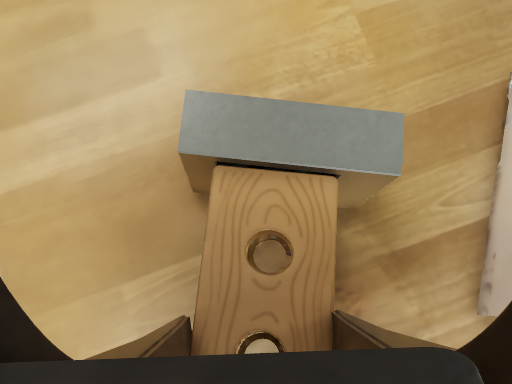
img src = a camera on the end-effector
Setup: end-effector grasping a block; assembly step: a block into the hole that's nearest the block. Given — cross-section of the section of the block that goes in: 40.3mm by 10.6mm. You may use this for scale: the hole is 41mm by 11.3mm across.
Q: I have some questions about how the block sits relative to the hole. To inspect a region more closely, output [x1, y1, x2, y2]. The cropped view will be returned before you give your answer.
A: [120, 120, 360, 360]
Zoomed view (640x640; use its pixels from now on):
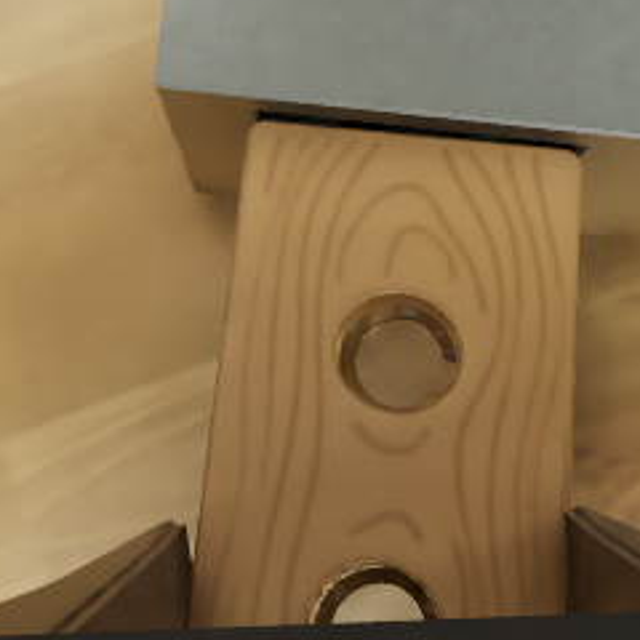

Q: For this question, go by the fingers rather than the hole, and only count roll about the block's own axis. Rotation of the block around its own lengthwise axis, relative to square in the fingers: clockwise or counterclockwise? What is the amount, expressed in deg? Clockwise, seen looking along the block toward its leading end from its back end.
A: 0°

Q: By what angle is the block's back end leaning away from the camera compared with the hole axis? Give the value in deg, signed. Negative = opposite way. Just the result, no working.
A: -7

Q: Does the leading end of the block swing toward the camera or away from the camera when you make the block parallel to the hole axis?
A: toward

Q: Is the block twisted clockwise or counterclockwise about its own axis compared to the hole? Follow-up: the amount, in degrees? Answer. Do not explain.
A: 4° counterclockwise

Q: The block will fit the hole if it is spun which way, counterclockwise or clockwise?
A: clockwise

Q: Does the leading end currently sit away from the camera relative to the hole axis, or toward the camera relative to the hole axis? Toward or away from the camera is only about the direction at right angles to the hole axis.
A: toward
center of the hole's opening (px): [418, 138]
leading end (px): [413, 140]
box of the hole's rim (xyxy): [253, 109, 590, 165]
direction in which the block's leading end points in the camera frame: [0.09, -0.94, 0.33]

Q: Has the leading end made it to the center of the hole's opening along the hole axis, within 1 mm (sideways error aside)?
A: yes
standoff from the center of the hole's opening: 0.9 mm
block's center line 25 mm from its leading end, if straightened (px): [394, 342]
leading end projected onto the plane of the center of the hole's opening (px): [414, 133]
